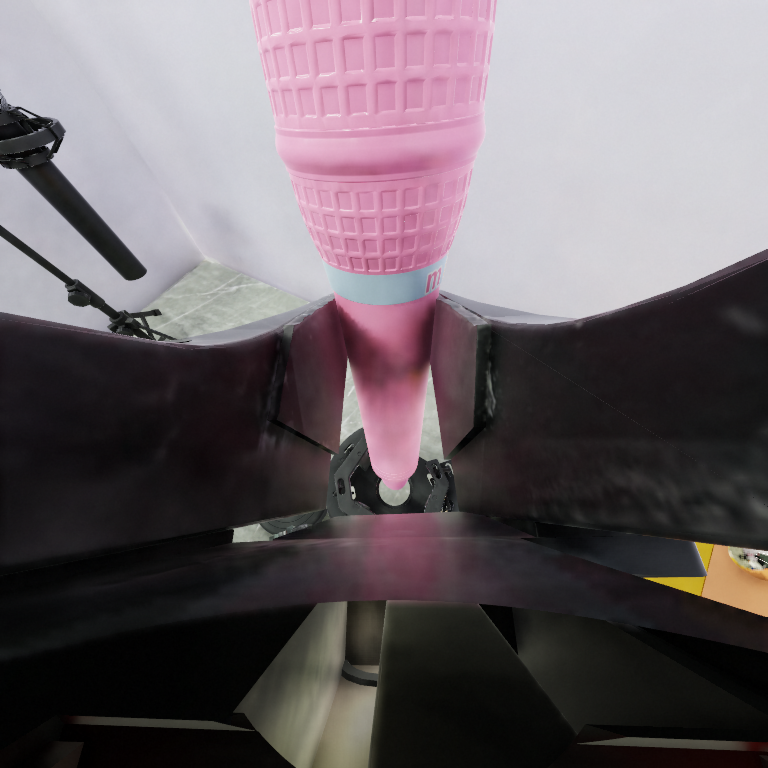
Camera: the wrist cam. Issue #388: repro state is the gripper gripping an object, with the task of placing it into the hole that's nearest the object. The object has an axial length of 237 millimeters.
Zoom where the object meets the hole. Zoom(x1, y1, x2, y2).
zoom(340, 440, 440, 540)
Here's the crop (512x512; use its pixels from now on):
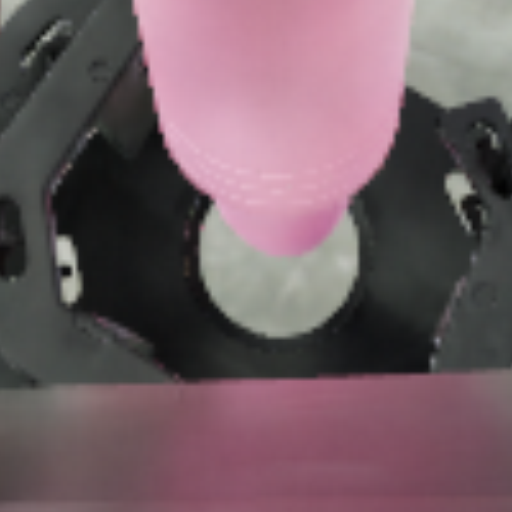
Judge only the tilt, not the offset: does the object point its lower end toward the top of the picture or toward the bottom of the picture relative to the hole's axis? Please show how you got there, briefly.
Lower end at [283, 206]
50 mm back along its center line: [276, 49]
If it were straight, that would be at [277, 144]
The difference has a component of 98.4 px toward the top of the picture
At about 8.27 px/mm, that's 98.4 / 8.27 = 11.9 mm
Its top leans asin(11.9 / 50) = 14° that way, so its lower end points toward the bottom of the picture
So: down
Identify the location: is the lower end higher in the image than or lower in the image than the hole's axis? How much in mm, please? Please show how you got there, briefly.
Lower end at [283, 206], hole at [275, 248]
Gap along the axis ≈ 28.7 mm
Pushed straight in, it lands at [286, 230]
Its miss has a component of 17.2 px toward the top of the picture
Scale that way ≈ 6.24 px/mm
Offset = 17.2 / 6.24 = 2.8 mm
So: 2.8 mm higher
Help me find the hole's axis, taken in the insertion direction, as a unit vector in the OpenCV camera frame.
[0.05, 0.46, 0.88]
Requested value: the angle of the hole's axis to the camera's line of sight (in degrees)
7
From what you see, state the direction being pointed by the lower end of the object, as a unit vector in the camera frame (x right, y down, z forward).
[0.05, 0.66, 0.75]
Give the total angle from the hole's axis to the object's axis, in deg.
14
